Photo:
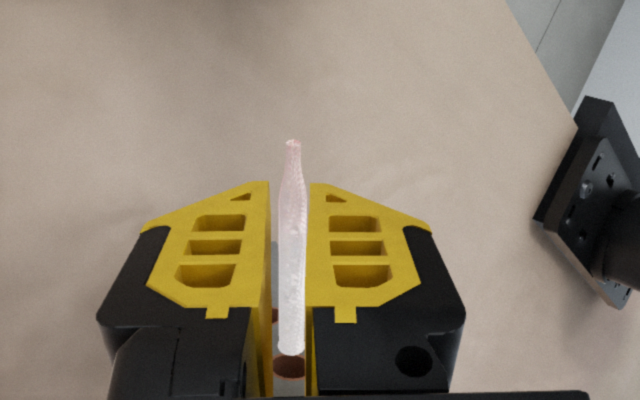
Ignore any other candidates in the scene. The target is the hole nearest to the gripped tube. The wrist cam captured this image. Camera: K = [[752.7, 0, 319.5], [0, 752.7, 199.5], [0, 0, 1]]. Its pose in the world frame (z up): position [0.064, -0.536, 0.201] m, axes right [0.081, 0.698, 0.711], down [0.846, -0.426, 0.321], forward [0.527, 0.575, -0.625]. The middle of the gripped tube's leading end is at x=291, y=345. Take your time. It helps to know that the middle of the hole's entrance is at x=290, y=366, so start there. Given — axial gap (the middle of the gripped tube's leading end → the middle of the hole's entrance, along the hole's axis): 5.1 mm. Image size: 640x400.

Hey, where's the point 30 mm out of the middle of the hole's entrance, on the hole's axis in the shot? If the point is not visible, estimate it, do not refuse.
x=300, y=267

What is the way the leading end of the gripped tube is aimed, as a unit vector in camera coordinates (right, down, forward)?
[-0.03, 0.84, 0.54]

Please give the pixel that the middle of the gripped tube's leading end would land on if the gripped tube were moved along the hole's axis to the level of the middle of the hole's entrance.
x=289, y=362

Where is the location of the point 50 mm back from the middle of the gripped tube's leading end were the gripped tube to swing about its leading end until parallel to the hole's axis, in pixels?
x=308, y=172

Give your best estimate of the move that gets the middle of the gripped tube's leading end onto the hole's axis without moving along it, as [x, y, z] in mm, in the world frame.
[-0.3, -1.2, 1.7]

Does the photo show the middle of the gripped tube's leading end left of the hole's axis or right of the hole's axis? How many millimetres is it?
0 mm

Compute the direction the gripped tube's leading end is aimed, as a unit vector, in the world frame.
[0.99, -0.07, -0.09]

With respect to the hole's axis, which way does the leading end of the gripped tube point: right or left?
Right

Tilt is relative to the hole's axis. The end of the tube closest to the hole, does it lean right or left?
It leans right.

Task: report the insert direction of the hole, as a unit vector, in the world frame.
[0.97, -0.25, 0.00]

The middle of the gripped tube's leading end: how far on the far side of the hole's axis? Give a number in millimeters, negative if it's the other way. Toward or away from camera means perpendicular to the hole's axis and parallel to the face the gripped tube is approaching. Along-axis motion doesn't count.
2

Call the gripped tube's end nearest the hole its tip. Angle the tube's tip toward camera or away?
toward

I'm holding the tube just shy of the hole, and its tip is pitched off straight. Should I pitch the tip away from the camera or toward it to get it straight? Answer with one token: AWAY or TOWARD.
TOWARD
